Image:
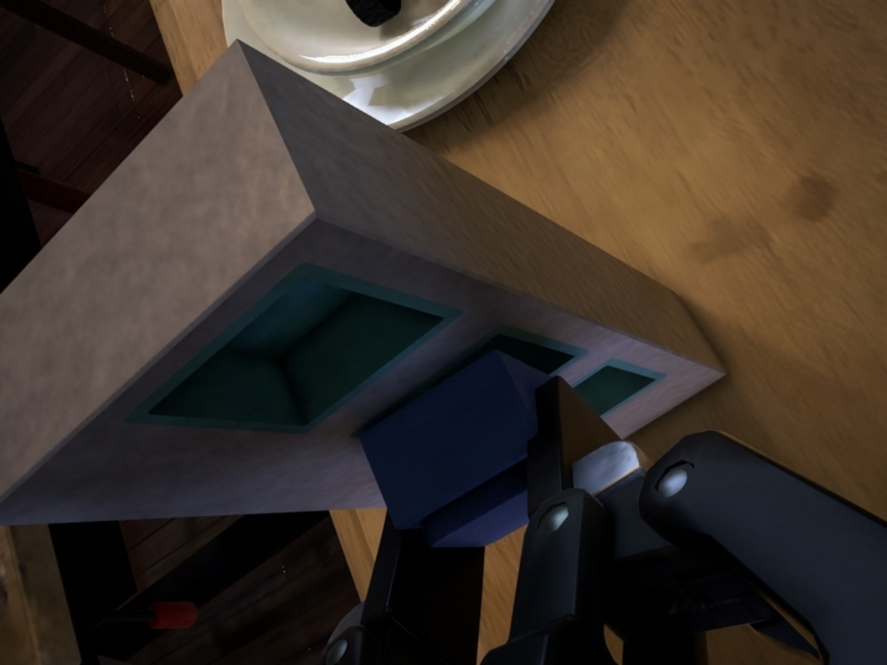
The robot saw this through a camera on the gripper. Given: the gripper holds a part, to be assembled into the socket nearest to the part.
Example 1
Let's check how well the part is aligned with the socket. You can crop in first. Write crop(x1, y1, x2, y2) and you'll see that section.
crop(250, 140, 710, 600)
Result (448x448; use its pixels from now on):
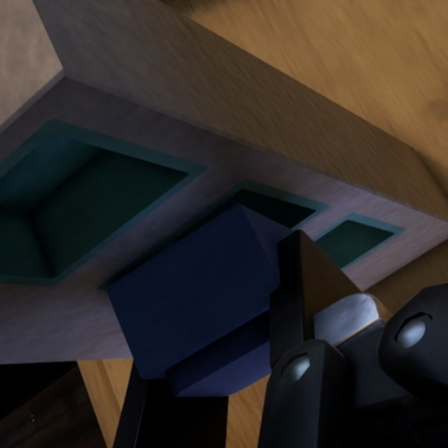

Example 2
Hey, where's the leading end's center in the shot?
(206, 258)

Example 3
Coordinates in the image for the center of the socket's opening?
(219, 245)

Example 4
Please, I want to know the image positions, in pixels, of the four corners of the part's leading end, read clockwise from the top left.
(103, 288), (238, 201), (298, 231), (180, 303)

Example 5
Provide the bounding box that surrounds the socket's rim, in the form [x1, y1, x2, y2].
[111, 188, 317, 290]

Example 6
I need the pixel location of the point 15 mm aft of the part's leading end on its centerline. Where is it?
(237, 324)

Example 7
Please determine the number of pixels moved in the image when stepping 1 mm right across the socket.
4.9

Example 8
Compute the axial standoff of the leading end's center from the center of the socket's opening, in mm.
1.4 mm

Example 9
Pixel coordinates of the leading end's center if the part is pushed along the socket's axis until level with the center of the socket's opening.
(203, 252)

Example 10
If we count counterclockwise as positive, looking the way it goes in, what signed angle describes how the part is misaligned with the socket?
-7°

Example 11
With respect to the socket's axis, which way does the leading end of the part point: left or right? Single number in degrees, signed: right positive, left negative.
1

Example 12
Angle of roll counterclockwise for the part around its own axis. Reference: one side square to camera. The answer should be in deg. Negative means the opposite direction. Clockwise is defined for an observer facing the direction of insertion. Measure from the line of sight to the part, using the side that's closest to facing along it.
20

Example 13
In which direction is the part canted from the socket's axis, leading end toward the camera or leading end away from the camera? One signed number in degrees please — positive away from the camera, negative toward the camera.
0

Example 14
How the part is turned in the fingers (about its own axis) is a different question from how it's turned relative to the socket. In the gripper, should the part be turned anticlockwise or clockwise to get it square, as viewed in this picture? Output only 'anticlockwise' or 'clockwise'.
anticlockwise

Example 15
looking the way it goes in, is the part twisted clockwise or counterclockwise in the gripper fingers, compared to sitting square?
clockwise

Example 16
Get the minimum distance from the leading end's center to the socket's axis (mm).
3.6 mm
